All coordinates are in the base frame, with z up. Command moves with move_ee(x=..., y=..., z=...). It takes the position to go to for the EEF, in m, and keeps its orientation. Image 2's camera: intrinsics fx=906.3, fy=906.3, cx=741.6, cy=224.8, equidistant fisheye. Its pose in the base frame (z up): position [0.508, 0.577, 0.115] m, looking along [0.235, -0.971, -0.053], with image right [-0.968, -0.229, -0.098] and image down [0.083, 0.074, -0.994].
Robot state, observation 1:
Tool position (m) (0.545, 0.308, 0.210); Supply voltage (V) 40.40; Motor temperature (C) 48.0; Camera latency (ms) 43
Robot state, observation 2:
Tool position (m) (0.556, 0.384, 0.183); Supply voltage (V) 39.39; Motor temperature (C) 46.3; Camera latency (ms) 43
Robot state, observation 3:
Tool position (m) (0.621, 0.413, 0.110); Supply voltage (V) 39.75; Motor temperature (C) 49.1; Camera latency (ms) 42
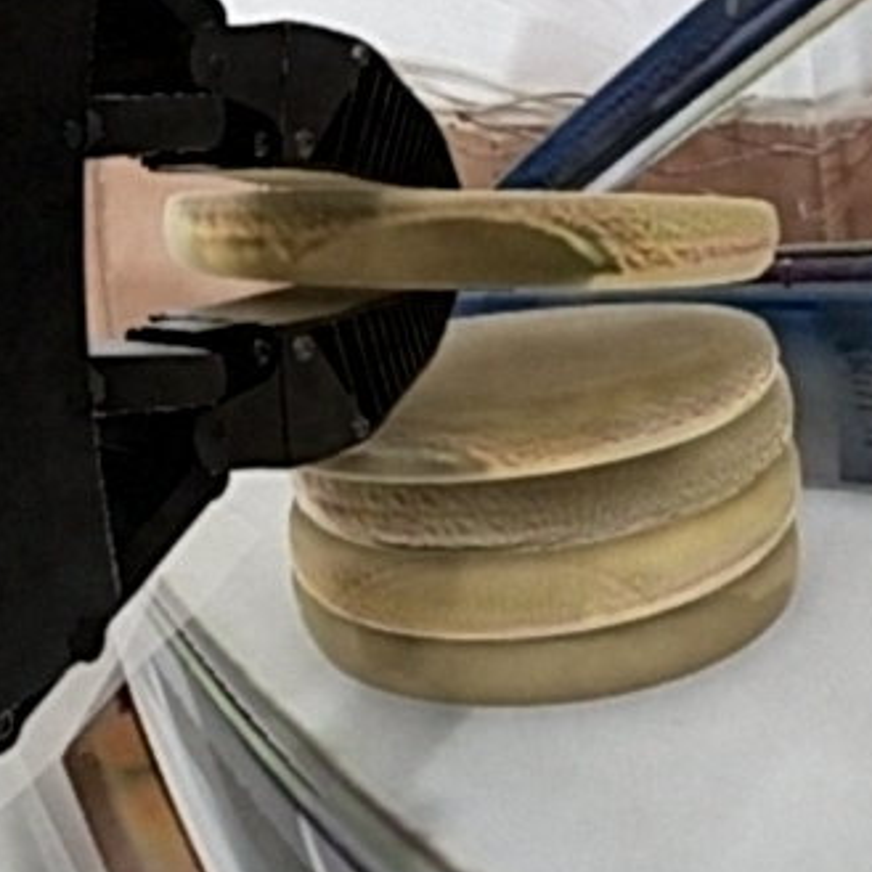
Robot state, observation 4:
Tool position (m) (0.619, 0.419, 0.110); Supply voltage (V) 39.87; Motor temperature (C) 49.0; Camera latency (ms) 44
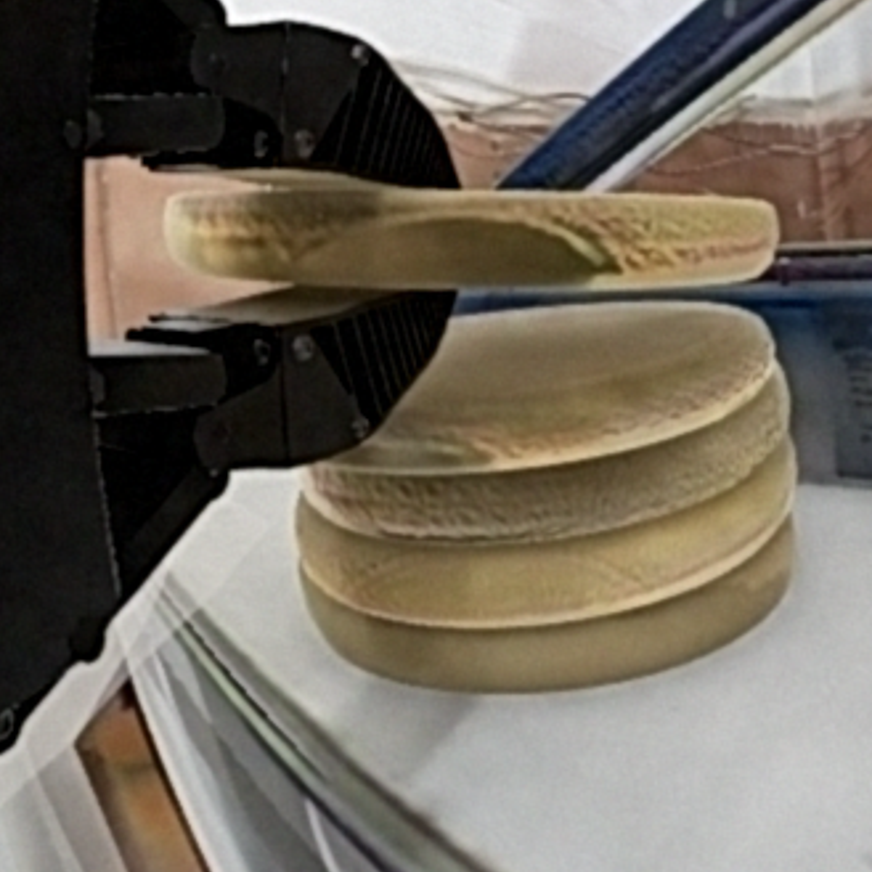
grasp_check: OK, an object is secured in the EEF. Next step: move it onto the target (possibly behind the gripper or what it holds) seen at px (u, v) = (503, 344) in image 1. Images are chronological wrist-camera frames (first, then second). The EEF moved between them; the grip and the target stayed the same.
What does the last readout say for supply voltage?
39.87 V
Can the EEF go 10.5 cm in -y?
move_ee(x=0.619, y=0.314, z=0.110)
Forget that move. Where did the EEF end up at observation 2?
(0.556, 0.384, 0.183)
